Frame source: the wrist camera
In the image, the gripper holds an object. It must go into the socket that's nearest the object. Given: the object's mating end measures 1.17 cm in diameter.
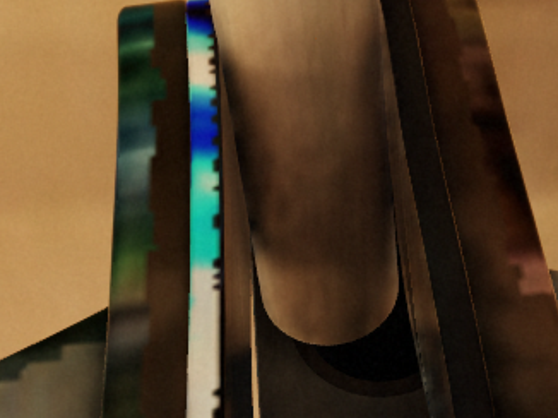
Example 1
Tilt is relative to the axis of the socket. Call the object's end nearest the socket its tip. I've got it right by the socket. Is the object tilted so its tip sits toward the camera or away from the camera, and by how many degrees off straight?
Tip toward the camera, 9°
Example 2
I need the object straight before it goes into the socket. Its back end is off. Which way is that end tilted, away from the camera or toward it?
Away from the camera.
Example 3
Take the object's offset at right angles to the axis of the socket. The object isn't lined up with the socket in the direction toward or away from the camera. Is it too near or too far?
Too far
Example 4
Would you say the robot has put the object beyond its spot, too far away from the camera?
Yes
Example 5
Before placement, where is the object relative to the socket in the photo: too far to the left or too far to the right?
It's too far to the left.
